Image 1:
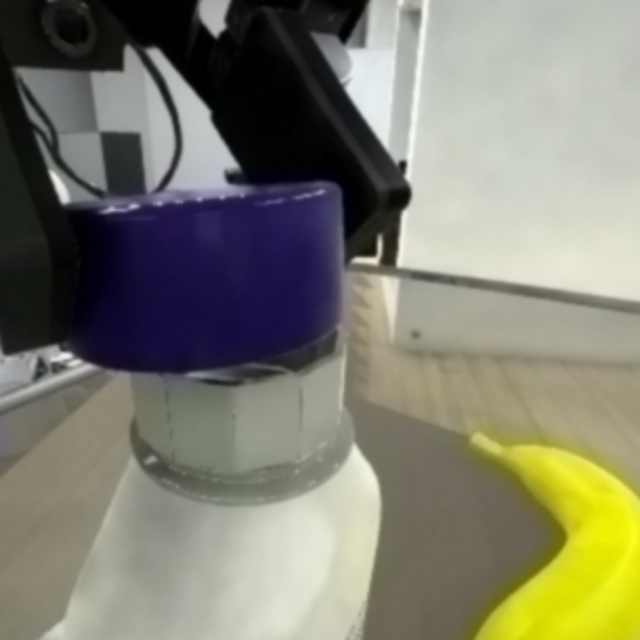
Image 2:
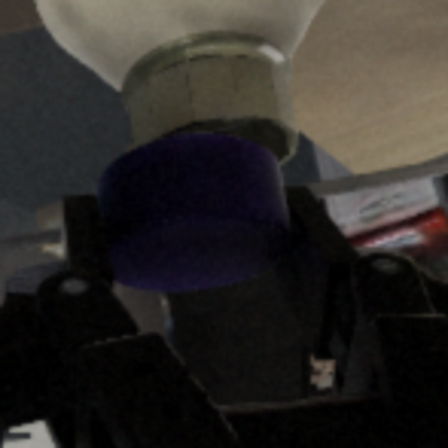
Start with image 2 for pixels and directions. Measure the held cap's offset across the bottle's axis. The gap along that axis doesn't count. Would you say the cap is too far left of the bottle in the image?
Yes

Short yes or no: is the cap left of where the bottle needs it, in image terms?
Yes

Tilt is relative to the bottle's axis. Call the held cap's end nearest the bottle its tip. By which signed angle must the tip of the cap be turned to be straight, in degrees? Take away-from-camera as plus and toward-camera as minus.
-4°
